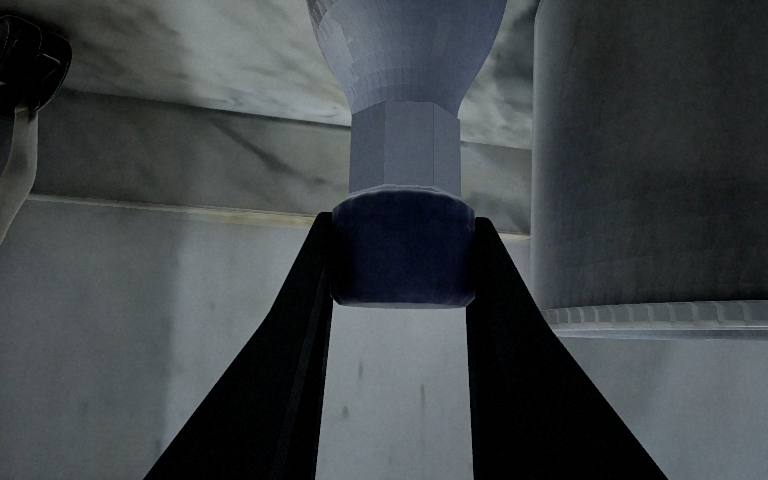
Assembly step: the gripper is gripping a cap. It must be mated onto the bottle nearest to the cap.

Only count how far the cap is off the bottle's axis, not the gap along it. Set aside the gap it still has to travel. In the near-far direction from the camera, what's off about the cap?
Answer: It's too near the camera.
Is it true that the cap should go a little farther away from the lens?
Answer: Yes
